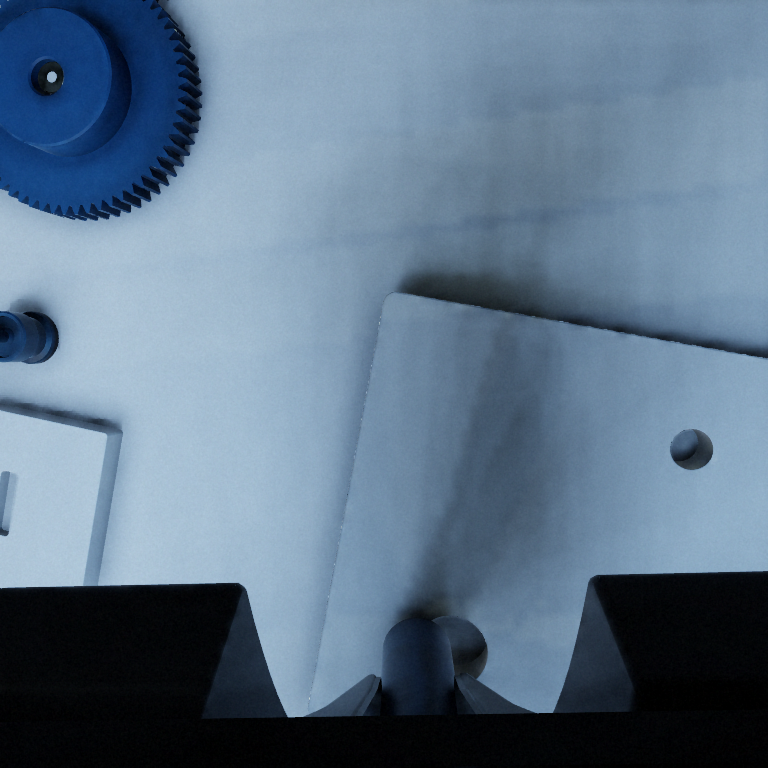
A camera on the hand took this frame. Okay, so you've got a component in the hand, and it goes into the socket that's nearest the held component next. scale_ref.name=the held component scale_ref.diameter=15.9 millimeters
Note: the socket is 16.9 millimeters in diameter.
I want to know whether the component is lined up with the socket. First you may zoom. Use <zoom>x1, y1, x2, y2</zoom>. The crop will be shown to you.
<zoom>320, 520, 540, 740</zoom>
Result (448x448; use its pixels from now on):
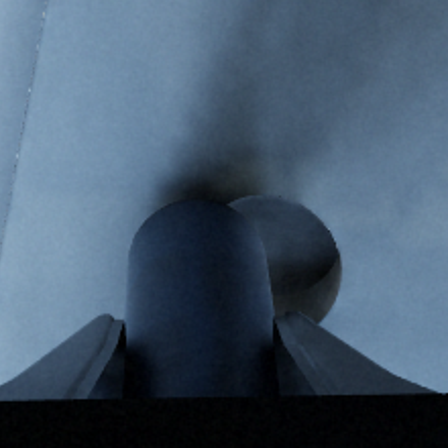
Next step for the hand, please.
Swing the component's tail end 7° to the left, pivoting on its leading end. Move the component 7.8 mm to the right. Then push it straight in.
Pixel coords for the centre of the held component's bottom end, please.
[197, 265]
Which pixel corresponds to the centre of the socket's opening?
[266, 268]
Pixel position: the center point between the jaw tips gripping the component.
[192, 350]
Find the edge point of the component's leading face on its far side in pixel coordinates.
[181, 331]
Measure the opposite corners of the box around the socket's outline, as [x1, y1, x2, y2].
[193, 196, 339, 340]
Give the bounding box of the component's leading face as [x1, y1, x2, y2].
[127, 196, 266, 333]
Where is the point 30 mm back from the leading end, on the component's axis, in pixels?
[200, 386]
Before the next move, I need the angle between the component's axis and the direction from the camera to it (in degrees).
22°
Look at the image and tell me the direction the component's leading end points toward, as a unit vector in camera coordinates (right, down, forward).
[0.03, -0.05, 1.00]
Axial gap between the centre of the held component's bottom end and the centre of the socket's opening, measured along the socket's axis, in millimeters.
3.7 mm
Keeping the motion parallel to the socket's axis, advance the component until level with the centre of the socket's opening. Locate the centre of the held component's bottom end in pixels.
[200, 253]
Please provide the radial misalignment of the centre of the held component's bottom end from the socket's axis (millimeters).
7.8 mm
